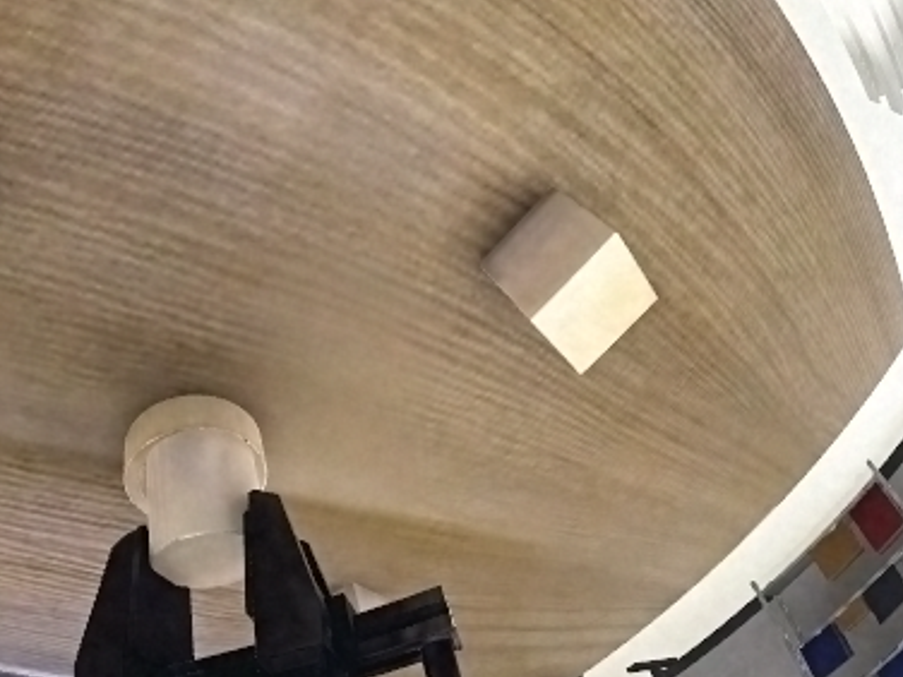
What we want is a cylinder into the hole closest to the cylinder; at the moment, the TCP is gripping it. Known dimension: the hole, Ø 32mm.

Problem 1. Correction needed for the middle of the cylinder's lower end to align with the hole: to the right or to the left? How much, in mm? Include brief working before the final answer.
Leading end at (199,462), hole at (195,482)
Gap along the axis ≈ 3.2 mm
Pushed straight in, it lands at (199,454)
Its miss has a component of 5.5 px to the right
Scale that way ≈ 3.54 px/mm
Offset = 5.5 / 3.54 = 1.6 mm
So: 1.6 mm left

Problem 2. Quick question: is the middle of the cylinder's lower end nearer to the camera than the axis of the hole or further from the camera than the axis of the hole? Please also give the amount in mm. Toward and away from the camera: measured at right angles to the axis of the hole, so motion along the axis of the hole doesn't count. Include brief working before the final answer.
Leading end at (199,462), hole at (195,482)
Gap along the axis ≈ 3.2 mm
Pushed straight in, it lands at (199,454)
Its miss has a component of 27.4 px nearer to the camera
Scale that way ≈ 2.46 px/mm
Offset = 27.4 / 2.46 = 11.1 mm
So: 11.1 mm nearer

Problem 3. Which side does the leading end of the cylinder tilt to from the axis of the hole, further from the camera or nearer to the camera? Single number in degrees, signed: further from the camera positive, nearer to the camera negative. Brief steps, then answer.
If it were straight, the cylinder would be seen about 45° from end-on
It's seen about 53° from end-on
Its rear end leans 53 - 45 = 8° further from the camera, so its leading end points nearer to the camera
So: -8

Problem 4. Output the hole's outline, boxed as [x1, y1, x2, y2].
[139, 440, 251, 518]

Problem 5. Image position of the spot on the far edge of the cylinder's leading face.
(202,492)

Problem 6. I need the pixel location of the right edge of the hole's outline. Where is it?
(252,477)

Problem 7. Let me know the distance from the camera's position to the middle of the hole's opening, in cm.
17.1 cm
